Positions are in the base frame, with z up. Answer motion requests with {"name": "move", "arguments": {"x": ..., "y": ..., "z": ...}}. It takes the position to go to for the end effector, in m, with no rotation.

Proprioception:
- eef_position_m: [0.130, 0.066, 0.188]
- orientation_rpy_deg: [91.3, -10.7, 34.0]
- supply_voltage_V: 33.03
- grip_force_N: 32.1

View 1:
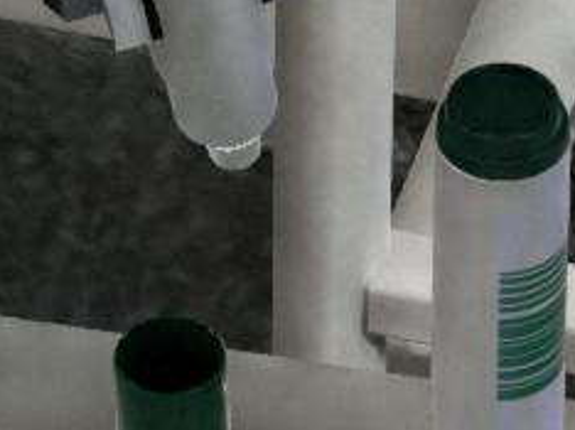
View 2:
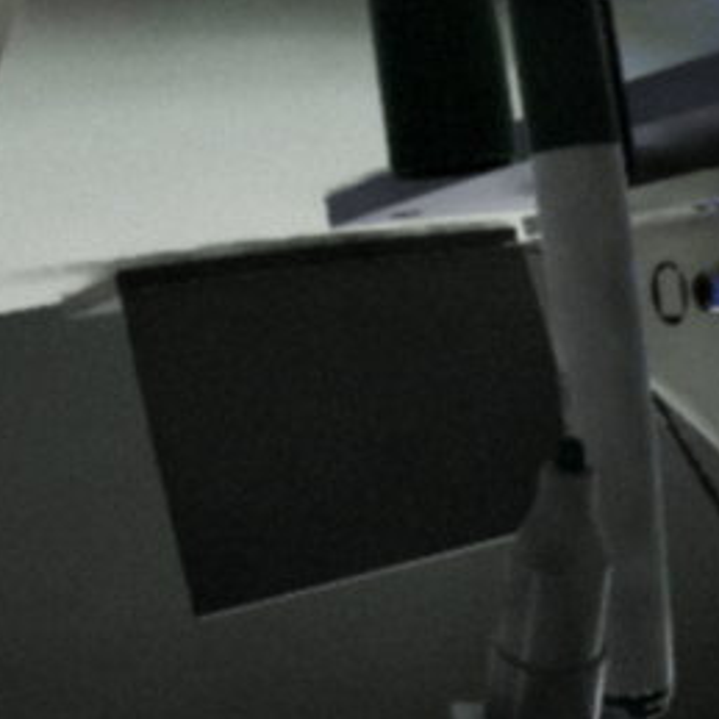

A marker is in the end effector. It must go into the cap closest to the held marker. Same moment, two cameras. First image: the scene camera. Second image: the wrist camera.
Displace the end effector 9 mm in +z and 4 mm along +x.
{"name": "move", "arguments": {"x": 0.134, "y": 0.066, "z": 0.197}}
